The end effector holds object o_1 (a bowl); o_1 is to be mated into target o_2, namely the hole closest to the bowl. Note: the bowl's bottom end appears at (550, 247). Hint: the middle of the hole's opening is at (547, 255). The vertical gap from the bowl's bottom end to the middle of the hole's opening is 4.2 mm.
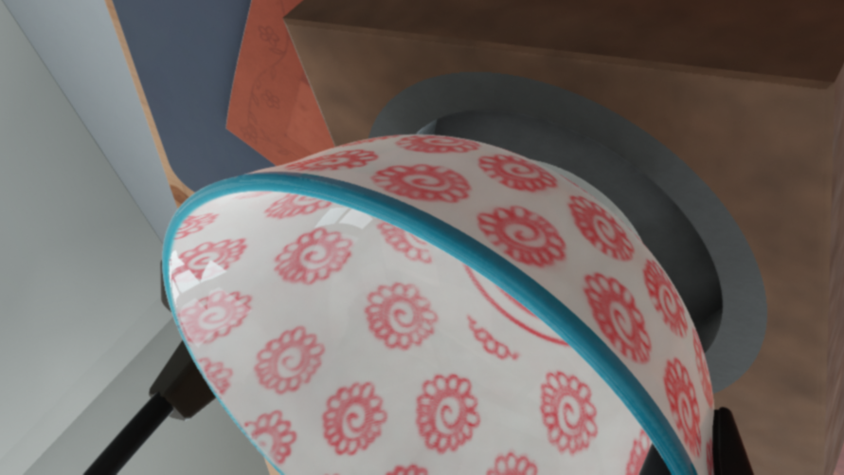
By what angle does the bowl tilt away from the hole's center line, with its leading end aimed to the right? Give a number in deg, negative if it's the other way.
+2
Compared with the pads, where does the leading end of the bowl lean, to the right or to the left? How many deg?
right, 21°
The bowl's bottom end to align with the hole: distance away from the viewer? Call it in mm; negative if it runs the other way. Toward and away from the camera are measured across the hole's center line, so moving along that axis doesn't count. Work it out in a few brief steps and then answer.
Leading end at (550, 247), hole at (547, 255)
Gap along the axis ≈ 4.2 mm
Pushed straight in, it lands at (559, 235)
Its miss has a component of 23.2 px toward the viewer
Scale that way ≈ 2.54 px/mm
Offset = 23.2 / 2.54 = 9.1 mm
Answer: +9.1
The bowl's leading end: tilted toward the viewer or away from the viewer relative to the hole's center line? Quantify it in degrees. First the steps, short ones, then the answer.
If it were straight, the bowl would be seen about 54° from end-on
It's seen about 51° from end-on
Its rear end leans 54 - 51 = 3° toward the viewer, so its leading end points away from the viewer
Answer: away, 3°
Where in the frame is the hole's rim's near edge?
(616, 153)
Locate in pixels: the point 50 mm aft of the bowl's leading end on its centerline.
(429, 409)
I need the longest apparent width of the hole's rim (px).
363 px
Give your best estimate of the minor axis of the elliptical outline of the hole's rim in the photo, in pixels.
212 px
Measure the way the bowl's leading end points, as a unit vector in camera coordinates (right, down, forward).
[0.52, -0.59, 0.62]
